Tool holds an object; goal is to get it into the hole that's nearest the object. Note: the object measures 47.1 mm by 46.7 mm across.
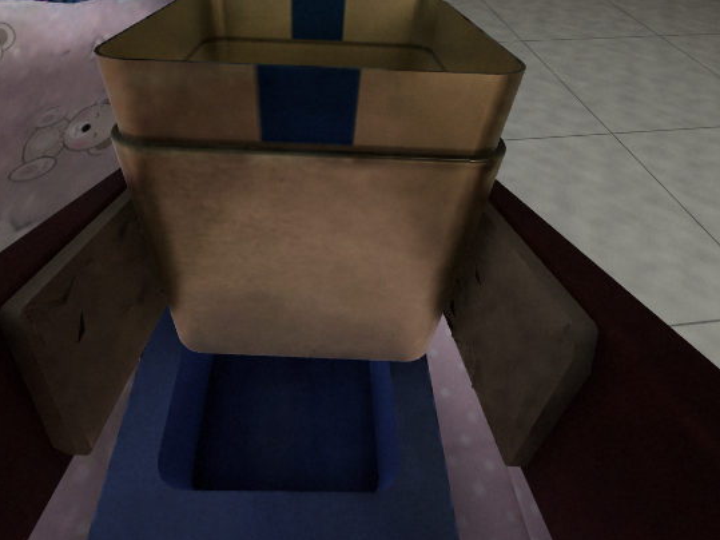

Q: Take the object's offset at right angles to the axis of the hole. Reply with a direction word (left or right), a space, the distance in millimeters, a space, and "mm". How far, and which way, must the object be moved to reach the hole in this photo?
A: left 6 mm
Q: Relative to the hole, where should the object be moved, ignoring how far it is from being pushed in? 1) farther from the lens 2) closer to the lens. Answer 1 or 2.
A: 2
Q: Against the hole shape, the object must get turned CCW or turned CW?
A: CCW
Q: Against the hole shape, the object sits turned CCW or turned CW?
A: CW
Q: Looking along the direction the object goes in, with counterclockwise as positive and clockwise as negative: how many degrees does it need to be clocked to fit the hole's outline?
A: 2°
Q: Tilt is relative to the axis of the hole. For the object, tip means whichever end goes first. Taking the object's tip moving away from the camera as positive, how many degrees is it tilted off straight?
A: -11°
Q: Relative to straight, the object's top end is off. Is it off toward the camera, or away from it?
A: away
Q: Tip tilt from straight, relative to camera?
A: 11° toward the camera.
